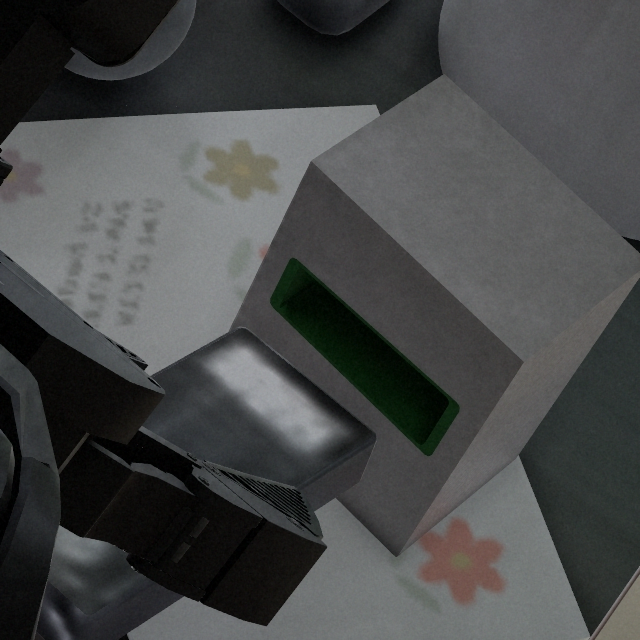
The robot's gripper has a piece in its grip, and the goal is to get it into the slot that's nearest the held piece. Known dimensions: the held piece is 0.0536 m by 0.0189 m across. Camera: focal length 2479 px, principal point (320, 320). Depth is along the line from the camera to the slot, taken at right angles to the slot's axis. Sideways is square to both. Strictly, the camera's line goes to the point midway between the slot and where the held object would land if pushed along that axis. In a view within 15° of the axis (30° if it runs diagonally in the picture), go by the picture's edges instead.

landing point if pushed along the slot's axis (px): (362, 355)
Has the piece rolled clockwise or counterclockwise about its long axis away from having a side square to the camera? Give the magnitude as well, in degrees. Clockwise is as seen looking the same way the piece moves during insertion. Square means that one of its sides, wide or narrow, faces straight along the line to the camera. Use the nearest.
counterclockwise, 26.7°
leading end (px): (304, 398)
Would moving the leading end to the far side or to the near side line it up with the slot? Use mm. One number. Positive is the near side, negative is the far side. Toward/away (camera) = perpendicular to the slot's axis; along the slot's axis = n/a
0.4
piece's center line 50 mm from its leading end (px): (178, 474)
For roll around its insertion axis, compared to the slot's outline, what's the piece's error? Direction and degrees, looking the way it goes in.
Counterclockwise 8.1°
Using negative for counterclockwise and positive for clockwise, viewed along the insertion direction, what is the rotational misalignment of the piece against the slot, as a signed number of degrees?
-8.1°
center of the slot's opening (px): (362, 353)
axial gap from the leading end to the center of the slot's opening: 25.3 mm
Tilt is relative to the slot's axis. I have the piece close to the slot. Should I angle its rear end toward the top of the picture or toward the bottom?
Bottom
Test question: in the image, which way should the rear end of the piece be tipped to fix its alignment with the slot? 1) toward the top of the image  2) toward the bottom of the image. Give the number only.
2
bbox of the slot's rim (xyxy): [280, 268, 448, 443]
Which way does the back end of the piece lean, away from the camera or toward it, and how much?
Toward the camera, 3.2 degrees.
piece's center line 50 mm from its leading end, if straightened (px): (181, 489)
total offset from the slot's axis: 0.5 mm
